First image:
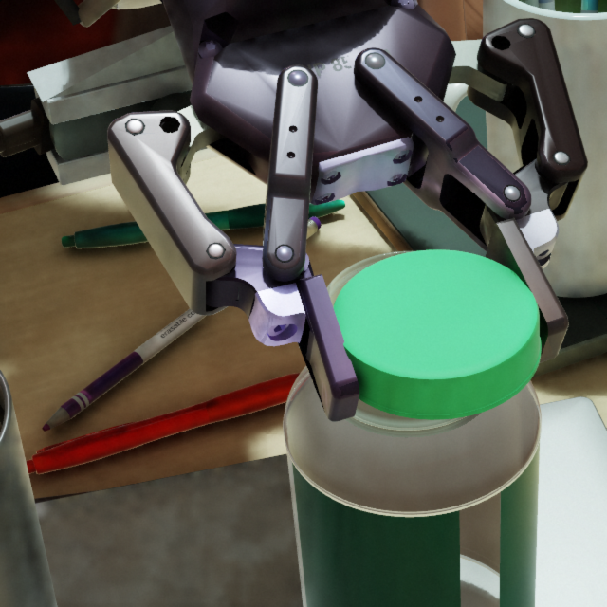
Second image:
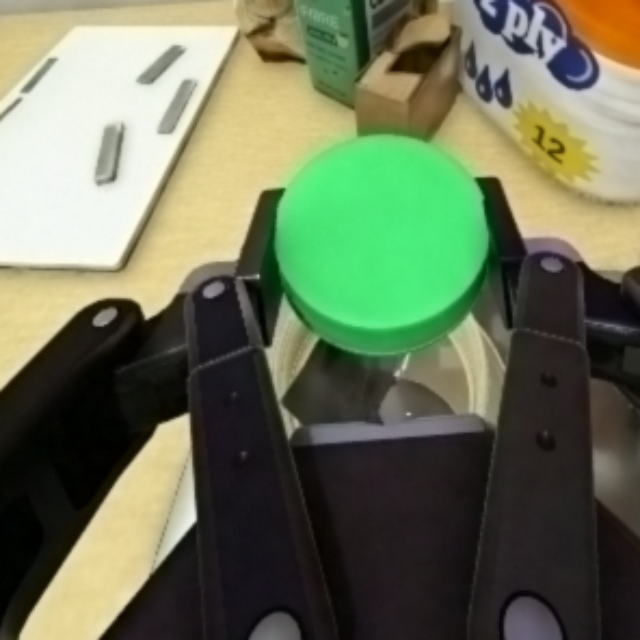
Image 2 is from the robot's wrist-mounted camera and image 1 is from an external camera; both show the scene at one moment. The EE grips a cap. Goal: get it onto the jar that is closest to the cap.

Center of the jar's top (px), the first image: [407, 303]
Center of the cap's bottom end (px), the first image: [435, 348]
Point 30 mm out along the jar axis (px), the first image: [404, 222]
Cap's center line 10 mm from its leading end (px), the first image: [434, 320]
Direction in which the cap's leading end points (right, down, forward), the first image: [0.07, 0.78, 0.63]
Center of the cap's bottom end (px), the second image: [383, 240]
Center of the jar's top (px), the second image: [379, 353]
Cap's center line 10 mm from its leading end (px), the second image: [381, 221]
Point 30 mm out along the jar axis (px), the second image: [373, 299]
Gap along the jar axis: 5.0 mm
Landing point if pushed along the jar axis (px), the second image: [383, 249]
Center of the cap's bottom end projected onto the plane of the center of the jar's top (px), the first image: [435, 361]
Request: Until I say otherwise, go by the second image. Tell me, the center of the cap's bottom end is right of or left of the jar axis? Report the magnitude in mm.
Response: 3.4 mm right
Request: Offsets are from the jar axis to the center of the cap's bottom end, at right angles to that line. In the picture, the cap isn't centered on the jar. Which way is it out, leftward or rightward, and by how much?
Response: Rightward, 3.4 mm
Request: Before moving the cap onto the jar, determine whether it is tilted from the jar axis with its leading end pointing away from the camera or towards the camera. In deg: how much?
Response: 0 deg
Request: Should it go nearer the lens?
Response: Yes
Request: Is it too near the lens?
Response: No
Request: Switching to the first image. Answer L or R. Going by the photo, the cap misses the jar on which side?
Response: R
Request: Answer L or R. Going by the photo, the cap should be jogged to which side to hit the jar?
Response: L
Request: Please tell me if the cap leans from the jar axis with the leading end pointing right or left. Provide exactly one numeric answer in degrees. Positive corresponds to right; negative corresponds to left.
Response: 0
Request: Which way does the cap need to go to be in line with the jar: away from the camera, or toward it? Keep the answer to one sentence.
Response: It needs to go away from the camera.
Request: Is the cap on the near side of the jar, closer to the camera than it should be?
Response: Yes
